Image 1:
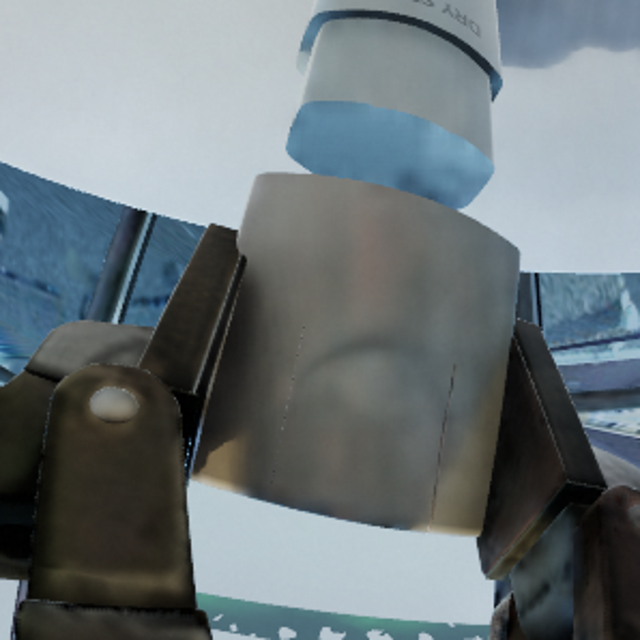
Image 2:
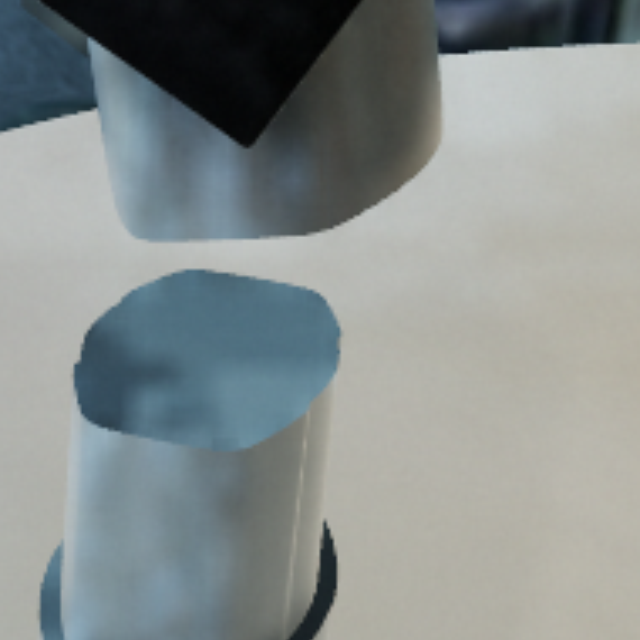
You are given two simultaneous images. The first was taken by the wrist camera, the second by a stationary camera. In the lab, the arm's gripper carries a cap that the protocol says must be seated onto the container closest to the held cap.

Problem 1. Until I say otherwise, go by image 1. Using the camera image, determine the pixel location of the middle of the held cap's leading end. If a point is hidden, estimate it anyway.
(382, 231)
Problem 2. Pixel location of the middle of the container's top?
(389, 160)
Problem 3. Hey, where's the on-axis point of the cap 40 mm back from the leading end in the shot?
(332, 478)
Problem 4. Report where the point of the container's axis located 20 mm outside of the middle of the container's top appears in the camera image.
(380, 244)
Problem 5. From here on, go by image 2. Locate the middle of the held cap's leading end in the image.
(280, 156)
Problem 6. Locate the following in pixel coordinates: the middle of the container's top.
(211, 348)
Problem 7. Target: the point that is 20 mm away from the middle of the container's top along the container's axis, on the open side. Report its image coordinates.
(227, 161)
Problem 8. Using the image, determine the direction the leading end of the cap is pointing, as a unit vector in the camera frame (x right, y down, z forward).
[0.14, 0.91, 0.40]
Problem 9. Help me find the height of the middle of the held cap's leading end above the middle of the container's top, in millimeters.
20.9 mm
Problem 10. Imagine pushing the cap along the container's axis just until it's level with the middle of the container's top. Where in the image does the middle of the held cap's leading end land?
(261, 351)
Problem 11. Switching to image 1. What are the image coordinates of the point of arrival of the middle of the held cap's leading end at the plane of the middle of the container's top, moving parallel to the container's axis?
(392, 141)
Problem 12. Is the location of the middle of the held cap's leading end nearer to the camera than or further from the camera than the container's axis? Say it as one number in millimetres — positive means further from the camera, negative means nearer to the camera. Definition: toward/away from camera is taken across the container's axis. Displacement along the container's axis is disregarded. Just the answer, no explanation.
-5.0
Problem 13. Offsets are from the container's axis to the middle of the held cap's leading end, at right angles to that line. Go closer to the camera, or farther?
Farther.
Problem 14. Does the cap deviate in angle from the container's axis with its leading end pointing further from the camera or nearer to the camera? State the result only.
Nearer
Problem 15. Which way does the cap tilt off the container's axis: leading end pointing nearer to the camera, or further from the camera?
Nearer
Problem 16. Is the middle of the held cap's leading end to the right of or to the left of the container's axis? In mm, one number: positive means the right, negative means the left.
0.1
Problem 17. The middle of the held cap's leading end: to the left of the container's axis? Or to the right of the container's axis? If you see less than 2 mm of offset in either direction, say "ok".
ok
